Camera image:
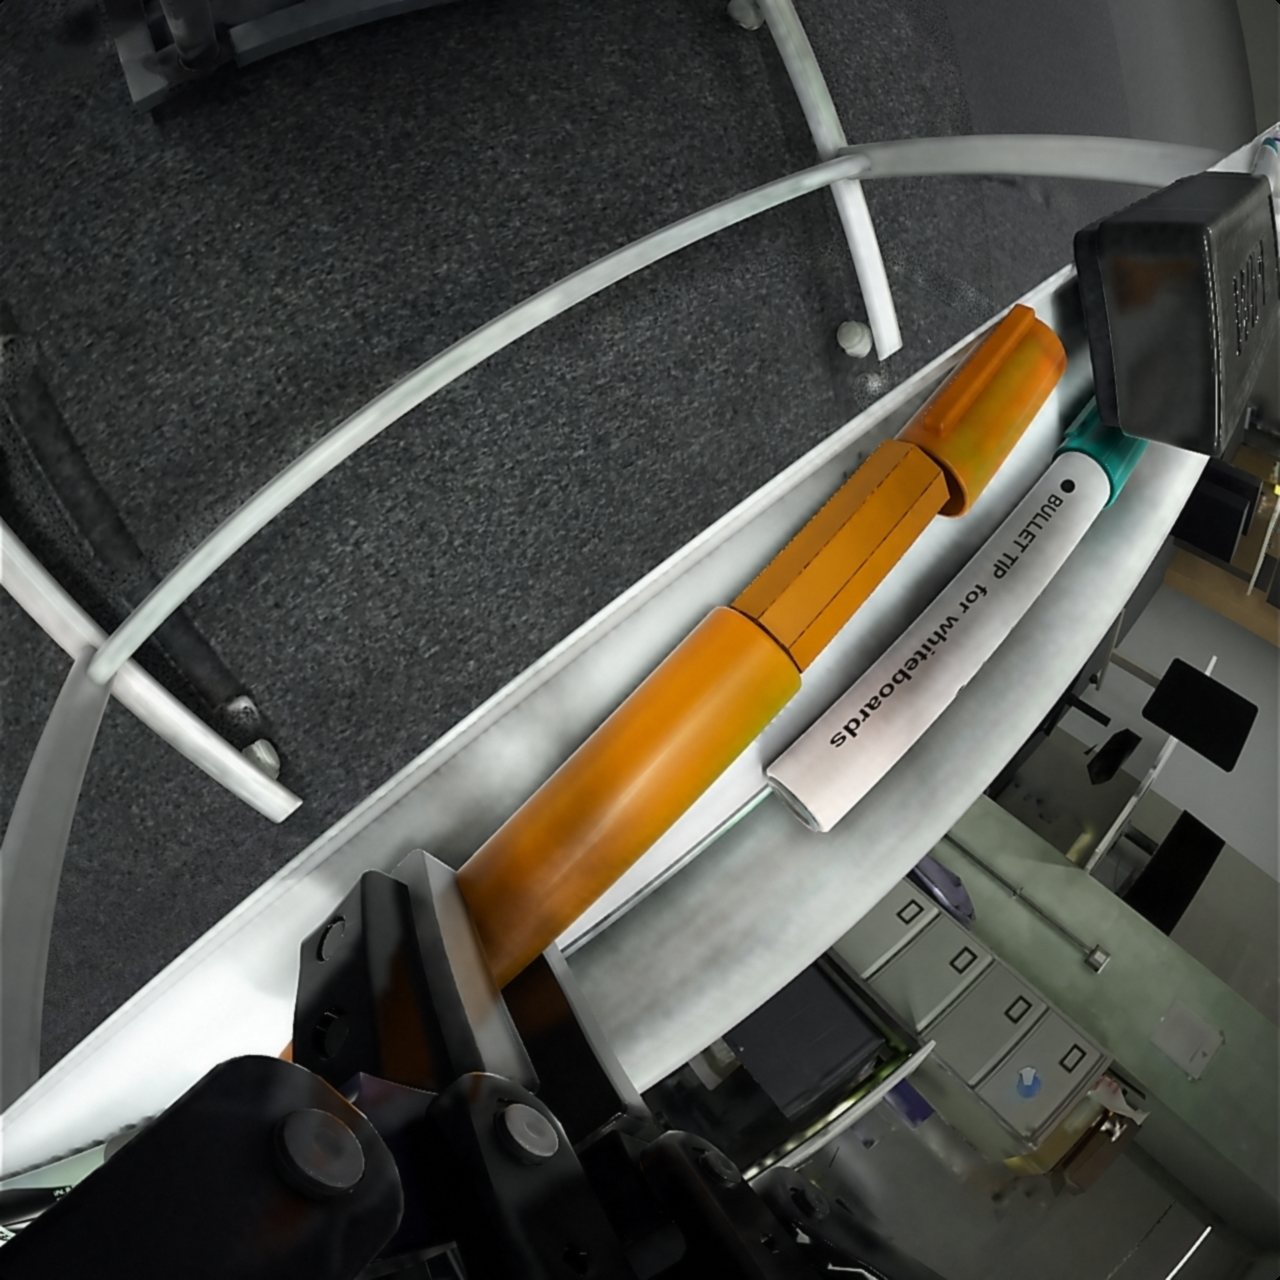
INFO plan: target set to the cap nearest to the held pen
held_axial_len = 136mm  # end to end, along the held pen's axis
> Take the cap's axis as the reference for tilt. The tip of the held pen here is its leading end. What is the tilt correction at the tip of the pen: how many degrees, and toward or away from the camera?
5° toward the camera
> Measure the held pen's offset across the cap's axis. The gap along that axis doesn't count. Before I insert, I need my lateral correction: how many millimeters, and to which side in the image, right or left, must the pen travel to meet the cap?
2.3 mm, right
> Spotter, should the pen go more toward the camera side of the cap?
No
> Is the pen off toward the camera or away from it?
toward
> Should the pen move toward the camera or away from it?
away
